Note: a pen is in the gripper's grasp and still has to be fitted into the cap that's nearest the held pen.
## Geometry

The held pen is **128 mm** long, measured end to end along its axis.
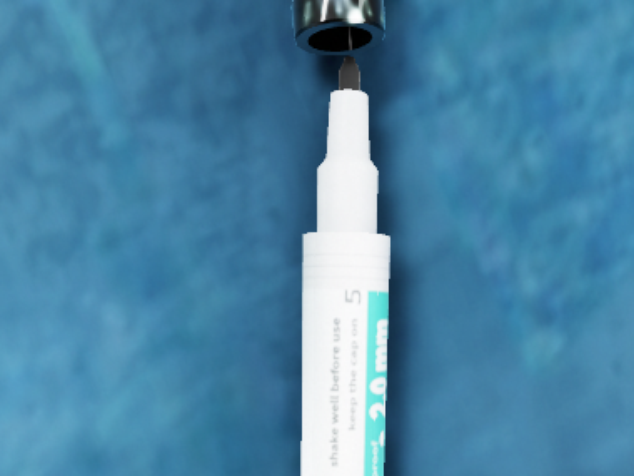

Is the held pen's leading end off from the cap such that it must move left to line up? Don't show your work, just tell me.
yes
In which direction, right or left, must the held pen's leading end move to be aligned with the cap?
left
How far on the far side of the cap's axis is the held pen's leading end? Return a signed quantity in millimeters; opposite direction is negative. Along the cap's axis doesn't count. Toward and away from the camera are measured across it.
2
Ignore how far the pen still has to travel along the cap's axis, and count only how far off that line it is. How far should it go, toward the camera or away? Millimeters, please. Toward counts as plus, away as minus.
+2 mm
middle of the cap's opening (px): (340,39)
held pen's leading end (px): (349,56)
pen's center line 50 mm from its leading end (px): (345,335)
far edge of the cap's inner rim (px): (341,51)
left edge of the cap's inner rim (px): (307,42)
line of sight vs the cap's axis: 71 deg
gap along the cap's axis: 2 mm
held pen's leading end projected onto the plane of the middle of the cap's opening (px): (348,42)
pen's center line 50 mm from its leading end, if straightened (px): (370,334)
